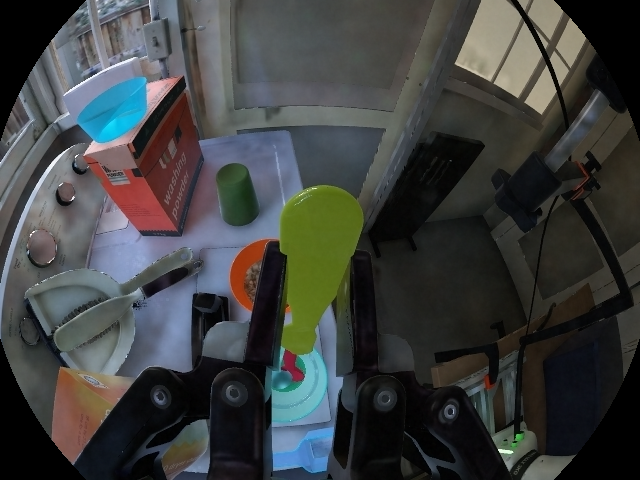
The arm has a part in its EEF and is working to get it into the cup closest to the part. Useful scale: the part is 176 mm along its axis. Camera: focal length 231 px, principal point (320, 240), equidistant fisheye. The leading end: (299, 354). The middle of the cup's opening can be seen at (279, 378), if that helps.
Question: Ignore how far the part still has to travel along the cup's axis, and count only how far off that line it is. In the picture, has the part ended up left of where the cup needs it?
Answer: No

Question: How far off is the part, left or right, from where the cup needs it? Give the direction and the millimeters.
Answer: 17.0 mm right

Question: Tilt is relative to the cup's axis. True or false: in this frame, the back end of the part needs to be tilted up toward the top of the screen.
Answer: False

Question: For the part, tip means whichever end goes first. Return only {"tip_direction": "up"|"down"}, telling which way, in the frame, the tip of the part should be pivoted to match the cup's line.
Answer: {"tip_direction": "up"}

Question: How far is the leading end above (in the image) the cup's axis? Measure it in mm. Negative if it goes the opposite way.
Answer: 23.3

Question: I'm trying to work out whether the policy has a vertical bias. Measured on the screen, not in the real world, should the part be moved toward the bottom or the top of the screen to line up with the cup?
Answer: Bottom

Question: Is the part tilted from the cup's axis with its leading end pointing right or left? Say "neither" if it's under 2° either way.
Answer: neither

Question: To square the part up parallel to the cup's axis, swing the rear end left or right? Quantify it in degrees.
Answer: 0°

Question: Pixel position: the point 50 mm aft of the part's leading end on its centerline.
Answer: (303, 340)

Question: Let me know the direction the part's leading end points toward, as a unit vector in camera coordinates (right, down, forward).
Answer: [-0.13, 0.64, 0.76]

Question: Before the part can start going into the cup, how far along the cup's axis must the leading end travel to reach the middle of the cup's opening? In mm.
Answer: Hard to tell from nearly end-on: about 0 to 17 mm. A side view would settle it.

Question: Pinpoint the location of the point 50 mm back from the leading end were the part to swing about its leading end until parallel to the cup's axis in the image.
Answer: (302, 353)

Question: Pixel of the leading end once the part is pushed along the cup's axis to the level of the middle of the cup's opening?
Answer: (299, 354)

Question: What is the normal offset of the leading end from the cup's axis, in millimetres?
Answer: 28.8 mm
